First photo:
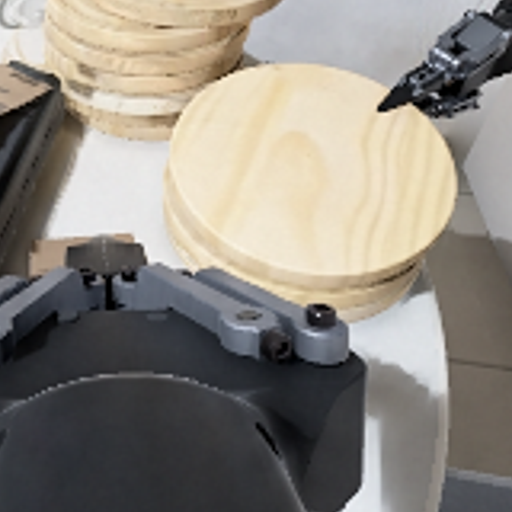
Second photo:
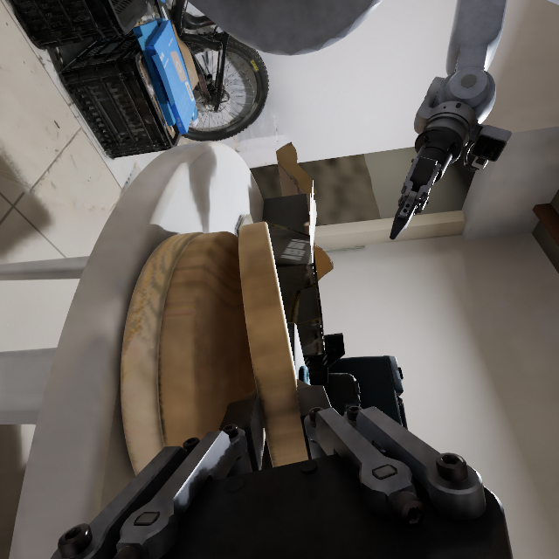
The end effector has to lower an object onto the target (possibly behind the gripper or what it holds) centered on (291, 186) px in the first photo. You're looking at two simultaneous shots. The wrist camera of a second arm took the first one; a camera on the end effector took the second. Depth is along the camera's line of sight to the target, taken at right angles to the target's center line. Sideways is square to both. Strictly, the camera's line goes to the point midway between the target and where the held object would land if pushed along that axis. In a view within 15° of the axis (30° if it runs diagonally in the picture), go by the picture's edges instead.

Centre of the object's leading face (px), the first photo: [302, 168]
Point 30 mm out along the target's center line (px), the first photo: [299, 158]
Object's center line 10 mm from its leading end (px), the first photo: [304, 160]
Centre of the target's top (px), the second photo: [244, 358]
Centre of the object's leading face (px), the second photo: [267, 355]
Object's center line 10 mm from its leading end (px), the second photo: [279, 353]
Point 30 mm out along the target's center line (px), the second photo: [281, 356]
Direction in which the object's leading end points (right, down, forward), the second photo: [-0.98, 0.19, 0.00]
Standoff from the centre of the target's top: 0.0195 m
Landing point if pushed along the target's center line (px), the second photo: [243, 357]
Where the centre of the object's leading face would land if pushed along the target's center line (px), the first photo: [297, 186]

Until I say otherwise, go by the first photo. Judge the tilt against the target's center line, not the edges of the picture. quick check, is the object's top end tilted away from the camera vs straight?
no

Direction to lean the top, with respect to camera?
Away from the camera.

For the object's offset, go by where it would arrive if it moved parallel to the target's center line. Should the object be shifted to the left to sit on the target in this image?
Yes

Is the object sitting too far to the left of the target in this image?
No

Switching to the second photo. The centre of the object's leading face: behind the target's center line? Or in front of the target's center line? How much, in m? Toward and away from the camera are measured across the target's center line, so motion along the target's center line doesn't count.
Hard to tell from this view: probably between 0.0070 m in front and 0.0050 m behind. A closer look or another angle would help.
